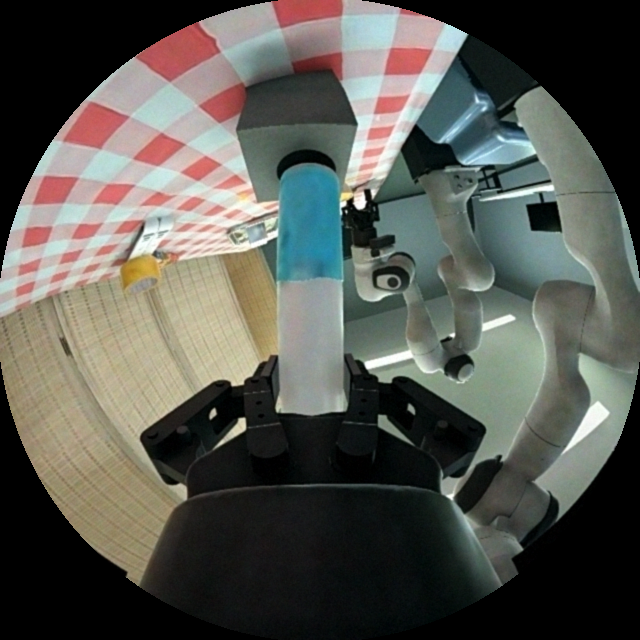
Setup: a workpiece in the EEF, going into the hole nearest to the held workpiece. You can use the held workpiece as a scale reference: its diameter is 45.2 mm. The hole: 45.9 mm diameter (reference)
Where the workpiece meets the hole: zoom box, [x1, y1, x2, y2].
[170, 130, 480, 440]
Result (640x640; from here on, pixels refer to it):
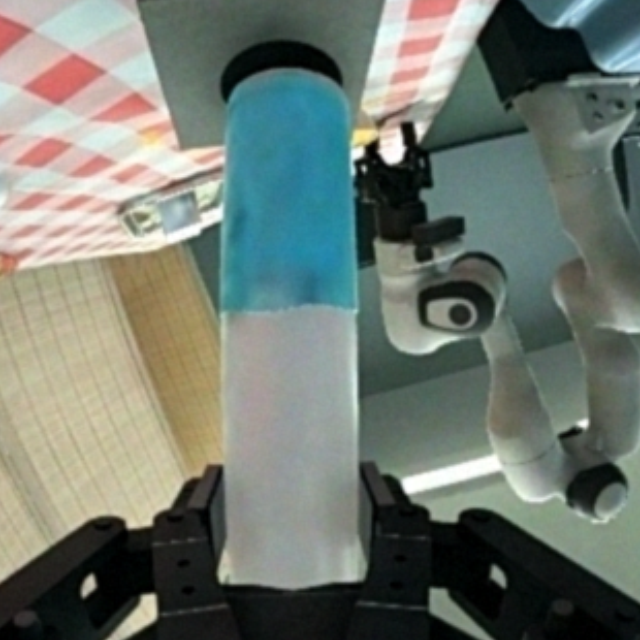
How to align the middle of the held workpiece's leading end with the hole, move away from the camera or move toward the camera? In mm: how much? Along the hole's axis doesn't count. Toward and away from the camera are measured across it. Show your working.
Leading end at (287,99), hole at (281,85)
Gap along the axis ≈ 3.5 mm
Pushed straight in, it lands at (287,93)
Its miss has a component of 9.0 px away from the camera
Scale that way ≈ 1.74 px/mm
Offset = 9.0 / 1.74 = 5.2 mm
Answer: Toward, 5.2 mm
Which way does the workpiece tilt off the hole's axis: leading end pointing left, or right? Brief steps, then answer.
Leading end at (287,99)
50 mm back along its center line: (287,215)
If it were straight, that would be at (295,207)
The difference has a component of 8.7 px left
At about 2.98 px/mm, that's 8.7 / 2.98 = 2.9 mm
Its tail end leans asin(2.9 / 50) = 3° that way, so its leading end points right
Answer: Right
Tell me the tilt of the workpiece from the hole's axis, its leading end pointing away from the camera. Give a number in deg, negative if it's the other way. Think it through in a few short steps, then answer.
Leading end at (287,99)
50 mm back along its center line: (287,215)
If it were straight, that would be at (295,207)
The difference has a component of 8.7 px away from the camera
At about 1.43 px/mm, that's 8.7 / 1.43 = 6.1 mm
Its tail end leans asin(6.1 / 50) = 7° that way, so its leading end points toward the camera
Answer: -7
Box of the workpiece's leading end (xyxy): [230, 65, 344, 128]
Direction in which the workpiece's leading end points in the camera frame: [-0.02, -1.00, 0.00]
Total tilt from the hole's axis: 8°
